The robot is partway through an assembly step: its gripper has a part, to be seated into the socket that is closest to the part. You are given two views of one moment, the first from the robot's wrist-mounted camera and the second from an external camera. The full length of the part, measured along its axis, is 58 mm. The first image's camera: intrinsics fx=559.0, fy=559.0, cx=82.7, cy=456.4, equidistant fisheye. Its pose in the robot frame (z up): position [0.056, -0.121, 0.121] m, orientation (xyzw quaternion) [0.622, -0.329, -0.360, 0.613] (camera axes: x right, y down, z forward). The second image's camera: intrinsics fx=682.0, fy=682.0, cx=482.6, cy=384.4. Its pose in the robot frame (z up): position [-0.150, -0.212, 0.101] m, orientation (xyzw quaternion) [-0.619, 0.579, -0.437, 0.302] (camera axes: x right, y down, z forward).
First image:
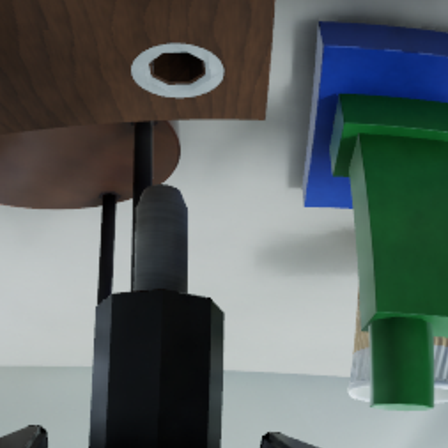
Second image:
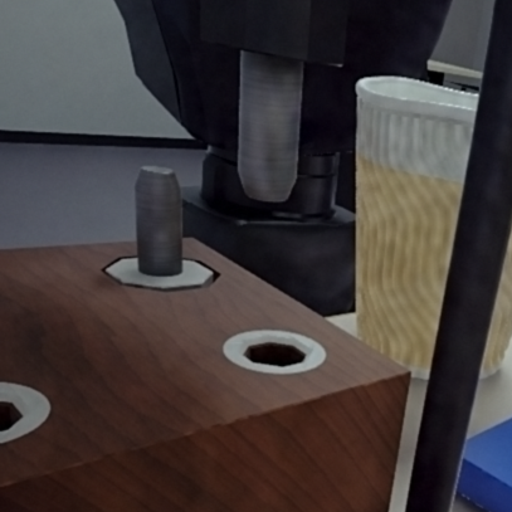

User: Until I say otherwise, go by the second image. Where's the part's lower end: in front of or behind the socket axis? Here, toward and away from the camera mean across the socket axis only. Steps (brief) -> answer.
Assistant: The second image: leading end at [266, 196], socket at [275, 350]
The first image: leading end at [162, 192], socket at [177, 72]
Let g be the gap along the axis, d the offset away from the second image's camera, and s the offset to the right in the second image
s ≈ -3.3 mm
In the second image it looks 27.7 mm out along the axis: 0.9 g + 0.43 d + 0.01 s = 27.7
In the first image it looks 24.0 mm out along the axis: 0.78 g - 0.55 d + 0.31 s = 24.0
Solving: g = 31.3 mm, d = -1.1 mm
=> in front
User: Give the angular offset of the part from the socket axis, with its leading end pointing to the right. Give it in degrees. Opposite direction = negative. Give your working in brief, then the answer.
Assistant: Leading end at [266, 196]
30 mm back along its center line: [274, 12]
If it were straight, that would be at [276, 12]
The difference has a component of 1.5 px to the left
At about 6.56 px/mm, that's 1.5 / 6.56 = 0.2 mm
Its tail end leans asin(0.2 / 30) = 0° that way
=> 0
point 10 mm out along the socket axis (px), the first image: [178, 107]
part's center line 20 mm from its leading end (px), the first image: [160, 287]
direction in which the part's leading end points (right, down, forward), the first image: [0.05, -1.00, 0.00]
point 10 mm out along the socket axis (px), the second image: [278, 305]
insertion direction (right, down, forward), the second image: [-0.19, 0.88, 0.44]
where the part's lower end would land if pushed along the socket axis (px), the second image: [258, 352]
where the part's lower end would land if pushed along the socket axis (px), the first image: [161, 70]
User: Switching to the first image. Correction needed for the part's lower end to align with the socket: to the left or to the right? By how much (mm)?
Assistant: right, 3.5 mm
